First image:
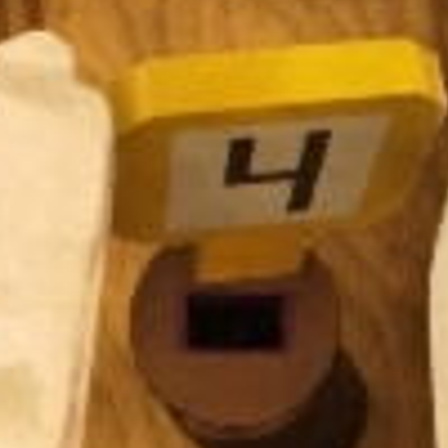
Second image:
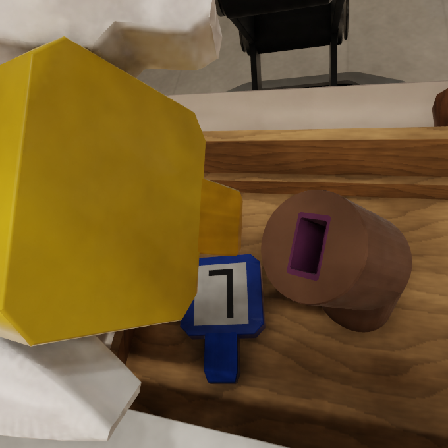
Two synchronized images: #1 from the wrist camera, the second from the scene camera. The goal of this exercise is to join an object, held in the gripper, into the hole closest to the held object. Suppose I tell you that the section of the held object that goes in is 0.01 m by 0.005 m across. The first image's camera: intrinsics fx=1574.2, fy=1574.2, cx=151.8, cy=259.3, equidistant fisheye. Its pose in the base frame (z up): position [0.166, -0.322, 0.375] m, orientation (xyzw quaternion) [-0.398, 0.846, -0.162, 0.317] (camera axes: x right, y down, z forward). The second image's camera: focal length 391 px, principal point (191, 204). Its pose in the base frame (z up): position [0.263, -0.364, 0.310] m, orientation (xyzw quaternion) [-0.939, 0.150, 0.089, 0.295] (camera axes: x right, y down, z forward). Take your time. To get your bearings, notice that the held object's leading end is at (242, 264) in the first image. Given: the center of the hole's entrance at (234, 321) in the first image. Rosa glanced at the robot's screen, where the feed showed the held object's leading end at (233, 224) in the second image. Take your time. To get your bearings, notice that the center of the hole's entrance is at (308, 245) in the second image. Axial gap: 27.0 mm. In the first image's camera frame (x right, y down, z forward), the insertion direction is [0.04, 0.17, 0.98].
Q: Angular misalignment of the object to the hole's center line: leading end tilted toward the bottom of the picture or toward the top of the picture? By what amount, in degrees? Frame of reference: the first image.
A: down, 12°
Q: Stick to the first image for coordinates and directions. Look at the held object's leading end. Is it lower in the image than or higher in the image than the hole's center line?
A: higher
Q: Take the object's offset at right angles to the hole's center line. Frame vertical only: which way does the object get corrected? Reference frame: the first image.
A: Toward the bottom
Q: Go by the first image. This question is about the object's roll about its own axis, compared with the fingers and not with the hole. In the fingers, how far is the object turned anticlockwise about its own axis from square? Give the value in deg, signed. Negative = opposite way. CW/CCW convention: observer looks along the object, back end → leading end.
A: 10
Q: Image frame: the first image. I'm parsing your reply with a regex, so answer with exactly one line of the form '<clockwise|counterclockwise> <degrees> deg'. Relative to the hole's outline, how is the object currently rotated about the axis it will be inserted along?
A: counterclockwise 9 deg
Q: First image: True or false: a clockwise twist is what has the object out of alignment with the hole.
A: False
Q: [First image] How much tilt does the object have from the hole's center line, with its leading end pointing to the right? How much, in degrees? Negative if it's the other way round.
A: -4
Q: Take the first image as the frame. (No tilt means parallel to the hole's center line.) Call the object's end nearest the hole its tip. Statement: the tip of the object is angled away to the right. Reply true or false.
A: false
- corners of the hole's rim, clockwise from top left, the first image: (186, 292), (284, 295), (283, 350), (184, 347)
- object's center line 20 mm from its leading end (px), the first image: (260, 179)
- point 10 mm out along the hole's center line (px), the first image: (235, 309)
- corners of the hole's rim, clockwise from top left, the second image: (300, 217), (327, 220), (316, 275), (289, 268)
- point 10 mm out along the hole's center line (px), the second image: (281, 237)
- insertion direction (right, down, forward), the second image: [0.71, 0.22, 0.67]
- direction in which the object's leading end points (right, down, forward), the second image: [0.57, 0.14, 0.81]
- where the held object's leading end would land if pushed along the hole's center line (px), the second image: (316, 249)
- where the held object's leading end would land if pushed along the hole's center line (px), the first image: (239, 303)
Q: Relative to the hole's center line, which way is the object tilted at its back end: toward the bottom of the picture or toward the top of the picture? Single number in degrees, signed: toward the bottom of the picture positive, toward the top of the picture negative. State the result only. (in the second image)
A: 2
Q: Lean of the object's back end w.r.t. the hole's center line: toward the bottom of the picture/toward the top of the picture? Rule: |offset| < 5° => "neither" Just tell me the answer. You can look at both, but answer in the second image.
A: neither
